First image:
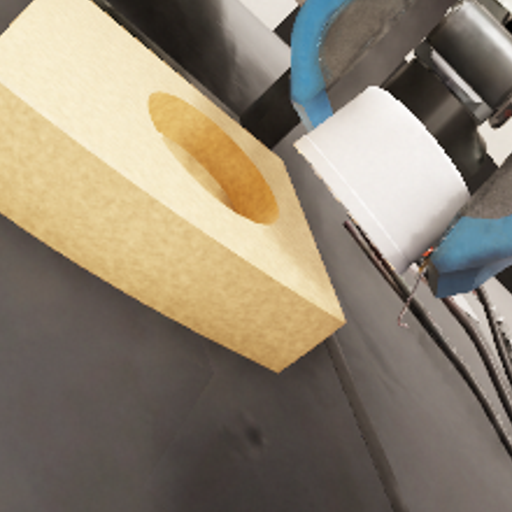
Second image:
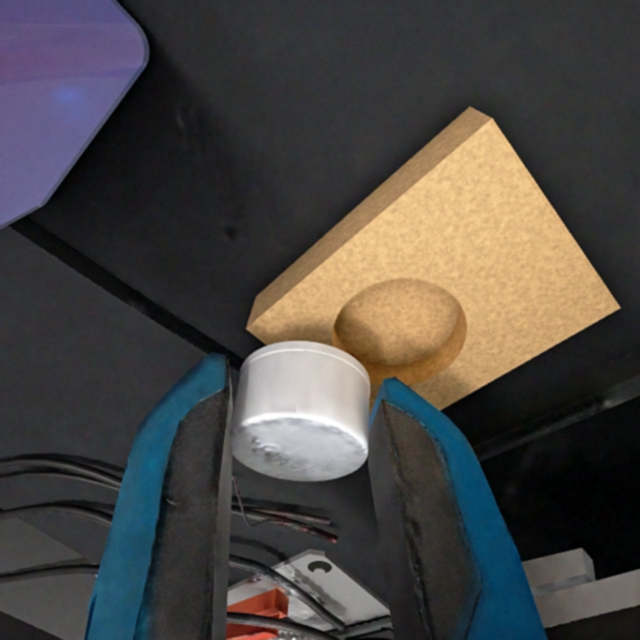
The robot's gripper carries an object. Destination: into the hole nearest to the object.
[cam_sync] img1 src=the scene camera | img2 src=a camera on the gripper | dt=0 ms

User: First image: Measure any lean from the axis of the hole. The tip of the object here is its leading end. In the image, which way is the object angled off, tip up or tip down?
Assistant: Tip up
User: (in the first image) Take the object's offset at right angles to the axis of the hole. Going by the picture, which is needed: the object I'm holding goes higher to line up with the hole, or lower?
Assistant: higher
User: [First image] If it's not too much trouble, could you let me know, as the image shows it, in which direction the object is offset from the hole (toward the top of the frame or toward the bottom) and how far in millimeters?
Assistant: Toward the bottom of the frame, 31 mm
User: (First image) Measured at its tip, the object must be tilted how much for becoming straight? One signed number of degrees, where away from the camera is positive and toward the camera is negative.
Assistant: +12°
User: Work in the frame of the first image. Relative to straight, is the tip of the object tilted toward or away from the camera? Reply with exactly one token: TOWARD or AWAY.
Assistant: TOWARD
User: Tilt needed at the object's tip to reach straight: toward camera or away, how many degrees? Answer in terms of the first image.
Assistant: Away, 12°
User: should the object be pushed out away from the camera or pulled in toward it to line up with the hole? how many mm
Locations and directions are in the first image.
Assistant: pulled in toward the camera, 2 mm
